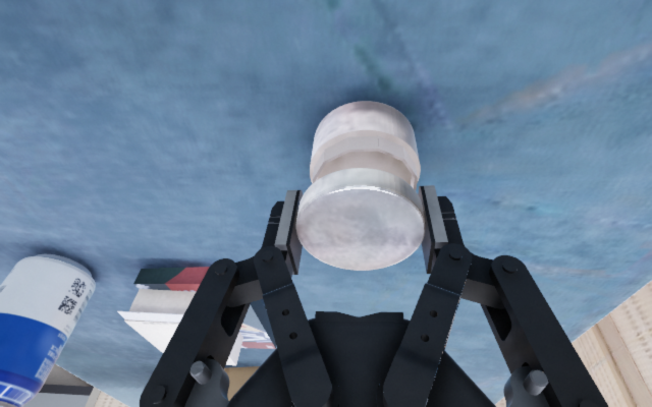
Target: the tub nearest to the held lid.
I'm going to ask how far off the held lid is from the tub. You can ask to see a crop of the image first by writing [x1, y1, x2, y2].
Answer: [230, 50, 450, 270]
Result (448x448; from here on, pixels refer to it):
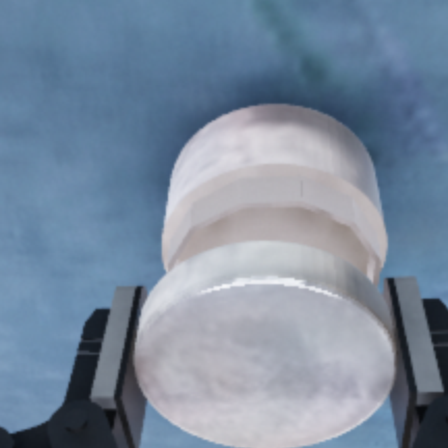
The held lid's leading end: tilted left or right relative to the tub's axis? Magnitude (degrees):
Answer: 0°
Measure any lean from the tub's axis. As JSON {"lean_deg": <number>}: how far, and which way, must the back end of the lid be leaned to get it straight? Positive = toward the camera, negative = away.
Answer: {"lean_deg": -3}
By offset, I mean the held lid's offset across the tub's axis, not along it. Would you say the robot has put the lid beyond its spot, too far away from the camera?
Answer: Yes
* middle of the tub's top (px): (273, 283)
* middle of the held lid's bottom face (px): (263, 335)
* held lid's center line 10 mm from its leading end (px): (263, 367)
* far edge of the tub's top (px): (273, 350)
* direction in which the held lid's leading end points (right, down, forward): [0.07, -0.70, 0.71]
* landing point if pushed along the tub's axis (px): (263, 292)
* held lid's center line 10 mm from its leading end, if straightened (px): (263, 368)
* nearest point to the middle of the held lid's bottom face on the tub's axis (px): (273, 326)
